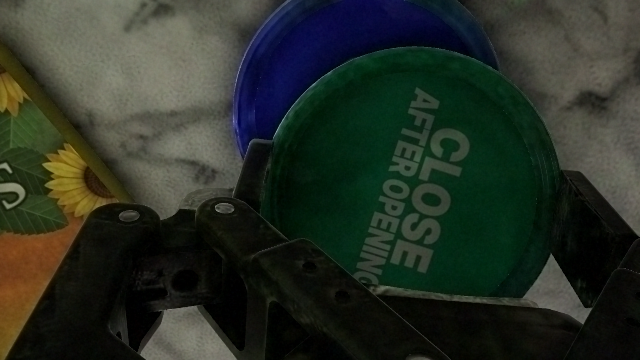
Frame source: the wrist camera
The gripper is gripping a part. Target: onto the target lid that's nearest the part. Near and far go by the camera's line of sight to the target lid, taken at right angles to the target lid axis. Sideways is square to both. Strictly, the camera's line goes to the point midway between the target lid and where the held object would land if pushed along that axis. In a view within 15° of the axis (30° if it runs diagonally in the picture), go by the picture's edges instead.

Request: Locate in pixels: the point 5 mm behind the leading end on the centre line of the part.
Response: [412, 201]
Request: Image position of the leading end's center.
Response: [408, 198]
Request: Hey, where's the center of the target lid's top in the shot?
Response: [370, 118]
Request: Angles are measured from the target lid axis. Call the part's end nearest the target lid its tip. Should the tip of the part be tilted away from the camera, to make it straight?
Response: No
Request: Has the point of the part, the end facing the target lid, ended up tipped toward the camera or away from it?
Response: Away from it
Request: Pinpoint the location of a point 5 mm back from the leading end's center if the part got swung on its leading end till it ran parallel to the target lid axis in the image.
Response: [412, 206]
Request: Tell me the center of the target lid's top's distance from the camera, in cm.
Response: 18.1 cm
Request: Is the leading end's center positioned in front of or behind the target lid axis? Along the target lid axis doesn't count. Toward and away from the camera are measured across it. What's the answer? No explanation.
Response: Behind
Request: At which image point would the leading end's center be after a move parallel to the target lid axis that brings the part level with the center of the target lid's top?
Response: [395, 171]
